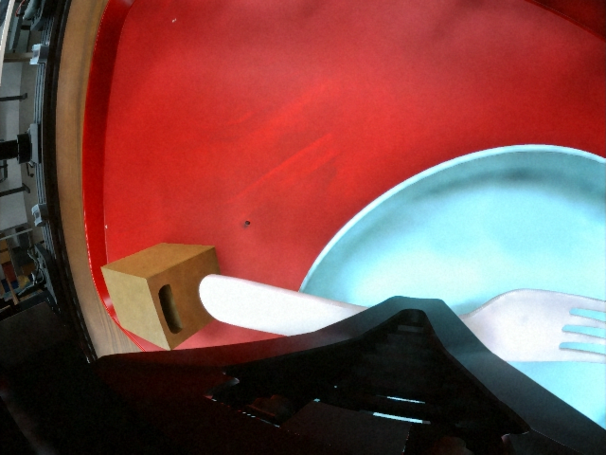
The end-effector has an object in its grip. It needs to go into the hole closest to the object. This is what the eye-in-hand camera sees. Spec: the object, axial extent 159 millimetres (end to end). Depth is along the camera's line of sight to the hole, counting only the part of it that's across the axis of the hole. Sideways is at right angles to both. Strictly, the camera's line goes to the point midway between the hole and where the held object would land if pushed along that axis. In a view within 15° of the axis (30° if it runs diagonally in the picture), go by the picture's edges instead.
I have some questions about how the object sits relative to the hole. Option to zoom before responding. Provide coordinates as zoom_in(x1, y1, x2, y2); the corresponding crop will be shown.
zoom_in(110, 170, 390, 450)
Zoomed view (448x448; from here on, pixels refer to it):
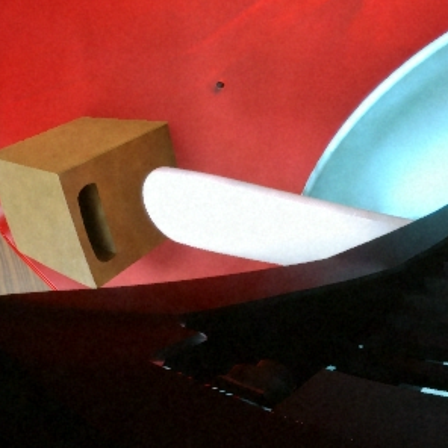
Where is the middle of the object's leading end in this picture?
(147, 201)
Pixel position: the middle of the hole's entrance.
(96, 225)
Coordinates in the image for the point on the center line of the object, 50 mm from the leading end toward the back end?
(306, 230)
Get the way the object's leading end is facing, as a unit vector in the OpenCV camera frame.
[-0.88, 0.00, 0.47]
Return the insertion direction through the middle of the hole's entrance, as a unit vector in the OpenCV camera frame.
[-0.89, 0.01, 0.46]
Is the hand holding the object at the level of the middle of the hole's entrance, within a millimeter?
No
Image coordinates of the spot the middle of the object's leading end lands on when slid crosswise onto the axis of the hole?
(133, 236)
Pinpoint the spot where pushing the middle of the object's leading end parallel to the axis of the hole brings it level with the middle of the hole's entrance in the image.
(109, 192)
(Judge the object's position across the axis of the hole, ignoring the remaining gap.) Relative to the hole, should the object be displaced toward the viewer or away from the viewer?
Toward the viewer
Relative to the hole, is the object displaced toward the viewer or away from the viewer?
Away from the viewer
